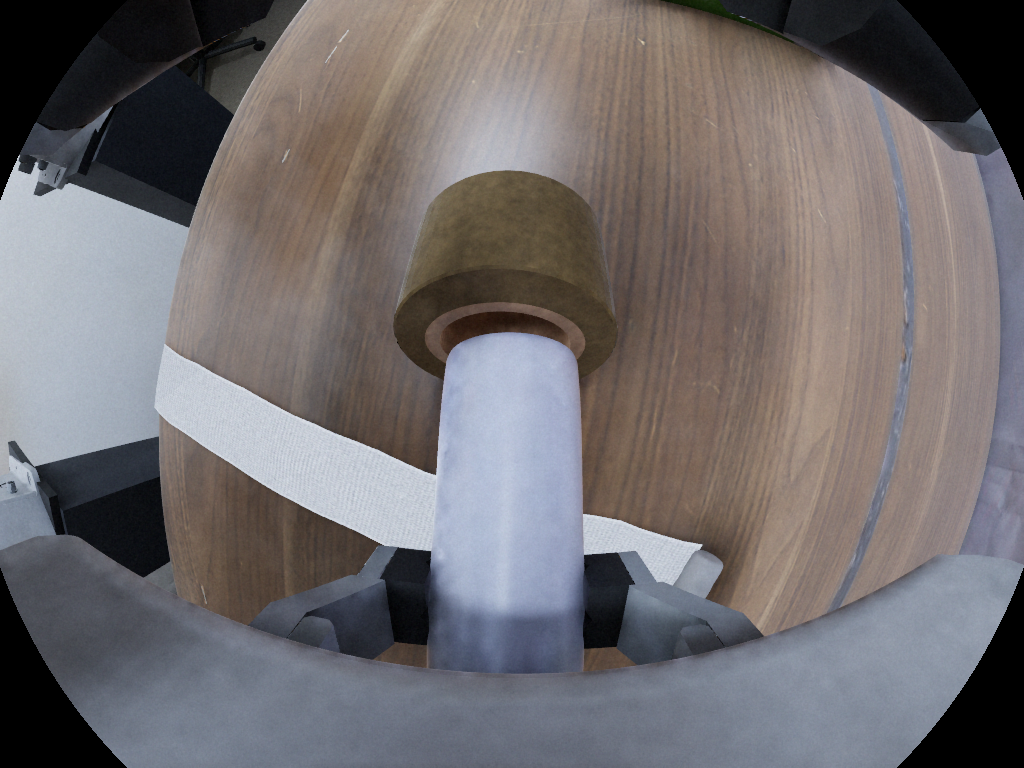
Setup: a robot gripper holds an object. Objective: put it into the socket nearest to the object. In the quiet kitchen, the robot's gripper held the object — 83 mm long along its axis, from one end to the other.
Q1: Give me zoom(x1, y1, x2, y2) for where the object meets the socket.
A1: zoom(210, 208, 770, 768)
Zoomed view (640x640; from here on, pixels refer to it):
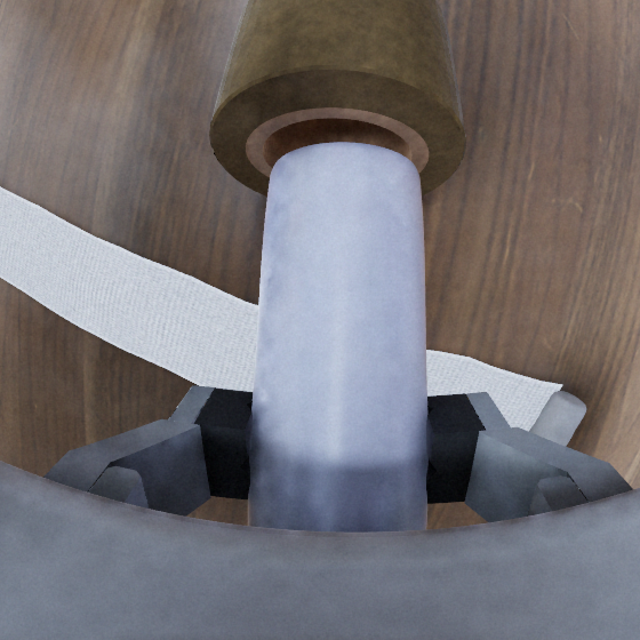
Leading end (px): [345, 174]
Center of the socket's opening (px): [336, 157]
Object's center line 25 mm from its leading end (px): [342, 277]
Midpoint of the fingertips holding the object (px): [339, 419]
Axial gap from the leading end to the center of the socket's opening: 4.3 mm
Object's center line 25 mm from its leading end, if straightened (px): [341, 277]
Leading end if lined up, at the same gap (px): [336, 172]
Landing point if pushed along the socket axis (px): [345, 159]

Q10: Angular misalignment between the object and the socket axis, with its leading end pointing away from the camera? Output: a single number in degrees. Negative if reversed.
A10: -1

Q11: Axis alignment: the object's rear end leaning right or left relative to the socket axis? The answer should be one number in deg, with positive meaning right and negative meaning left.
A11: 1

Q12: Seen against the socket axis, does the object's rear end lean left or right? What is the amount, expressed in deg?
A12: 1° right

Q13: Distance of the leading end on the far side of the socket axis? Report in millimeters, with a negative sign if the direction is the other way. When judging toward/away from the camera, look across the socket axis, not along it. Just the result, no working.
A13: 0.6
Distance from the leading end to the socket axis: 2.3 mm
